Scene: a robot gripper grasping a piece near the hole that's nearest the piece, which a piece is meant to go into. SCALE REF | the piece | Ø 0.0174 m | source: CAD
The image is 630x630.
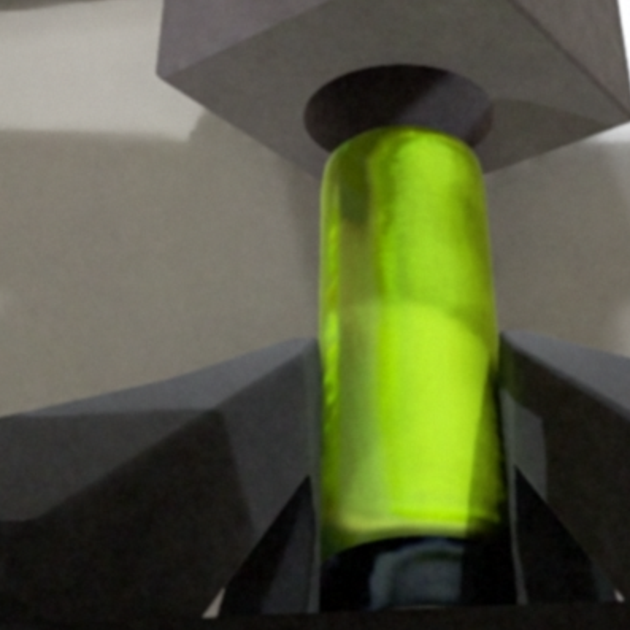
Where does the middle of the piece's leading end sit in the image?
(402, 169)
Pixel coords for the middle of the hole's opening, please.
(399, 119)
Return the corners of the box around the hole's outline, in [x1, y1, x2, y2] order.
[302, 64, 495, 167]
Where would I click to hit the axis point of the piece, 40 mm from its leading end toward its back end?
(414, 537)
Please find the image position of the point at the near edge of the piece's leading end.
(401, 119)
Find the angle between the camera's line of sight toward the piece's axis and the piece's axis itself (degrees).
53°
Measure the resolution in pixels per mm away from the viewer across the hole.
4.8
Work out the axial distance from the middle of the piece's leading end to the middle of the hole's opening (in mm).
8.1 mm
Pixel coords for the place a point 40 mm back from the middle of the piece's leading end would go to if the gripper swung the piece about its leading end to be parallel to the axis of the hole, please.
(410, 553)
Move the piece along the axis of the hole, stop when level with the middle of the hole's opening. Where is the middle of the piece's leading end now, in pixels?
(401, 106)
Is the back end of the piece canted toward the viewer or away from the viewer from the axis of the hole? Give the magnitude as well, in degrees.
toward, 6°
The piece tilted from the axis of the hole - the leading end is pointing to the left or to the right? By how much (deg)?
left, 1°
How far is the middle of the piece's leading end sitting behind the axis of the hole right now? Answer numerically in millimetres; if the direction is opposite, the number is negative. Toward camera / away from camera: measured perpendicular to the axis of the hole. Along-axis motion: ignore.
-2.6
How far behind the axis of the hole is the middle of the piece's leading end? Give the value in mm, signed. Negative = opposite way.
-2.6
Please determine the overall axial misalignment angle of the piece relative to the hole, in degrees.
6°
